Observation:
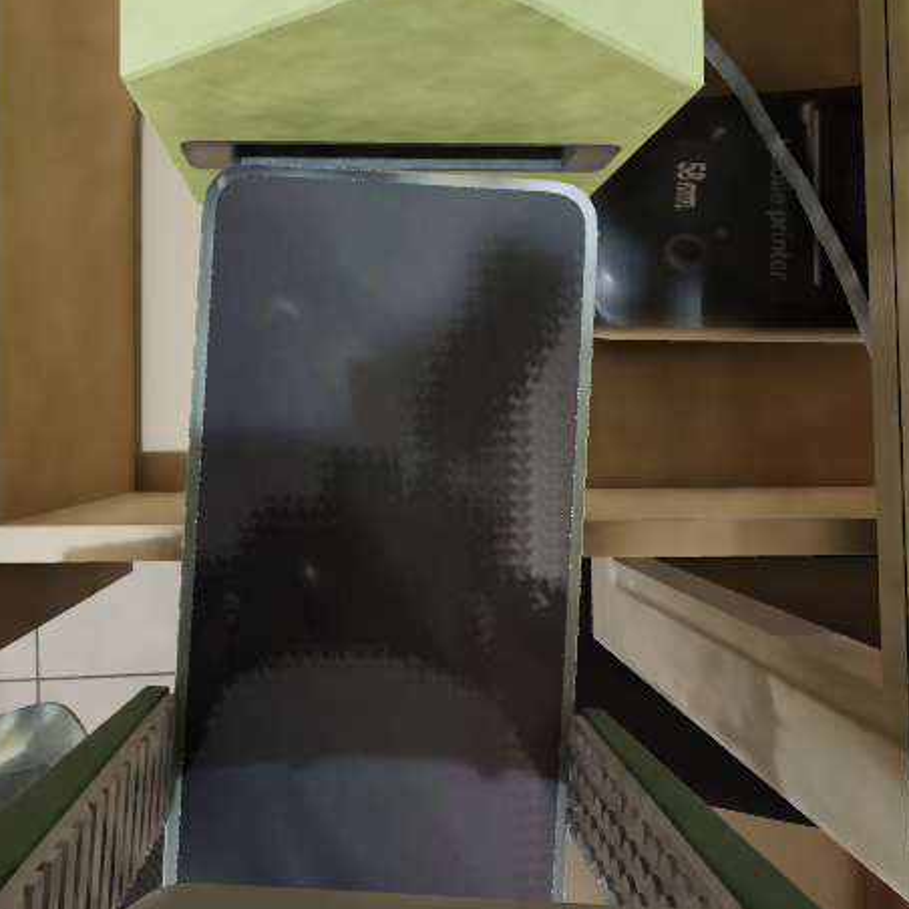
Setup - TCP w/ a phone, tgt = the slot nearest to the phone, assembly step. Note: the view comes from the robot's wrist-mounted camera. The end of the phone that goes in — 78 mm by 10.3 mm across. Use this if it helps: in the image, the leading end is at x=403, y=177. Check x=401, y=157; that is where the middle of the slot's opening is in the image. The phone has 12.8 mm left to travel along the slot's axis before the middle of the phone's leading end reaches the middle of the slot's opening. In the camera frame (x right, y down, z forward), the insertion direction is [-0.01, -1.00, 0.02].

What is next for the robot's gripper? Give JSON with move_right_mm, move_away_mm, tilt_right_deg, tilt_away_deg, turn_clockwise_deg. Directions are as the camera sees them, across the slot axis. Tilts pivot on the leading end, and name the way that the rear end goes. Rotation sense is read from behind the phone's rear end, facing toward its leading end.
{"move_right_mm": -0.4, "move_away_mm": 19.9, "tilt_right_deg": 4, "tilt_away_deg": 0, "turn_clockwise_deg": 1}
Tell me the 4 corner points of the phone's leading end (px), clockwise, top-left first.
x=226, y=156, x=582, y=178, x=566, y=196, x=235, y=176
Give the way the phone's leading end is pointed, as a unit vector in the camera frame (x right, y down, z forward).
[0.05, -1.00, 0.01]
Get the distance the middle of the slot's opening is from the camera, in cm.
16.3 cm
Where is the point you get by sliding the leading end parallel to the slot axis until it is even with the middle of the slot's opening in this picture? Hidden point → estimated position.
x=403, y=114
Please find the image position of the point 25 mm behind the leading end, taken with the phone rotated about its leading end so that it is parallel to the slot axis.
x=405, y=301
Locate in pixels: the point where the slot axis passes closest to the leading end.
x=402, y=212
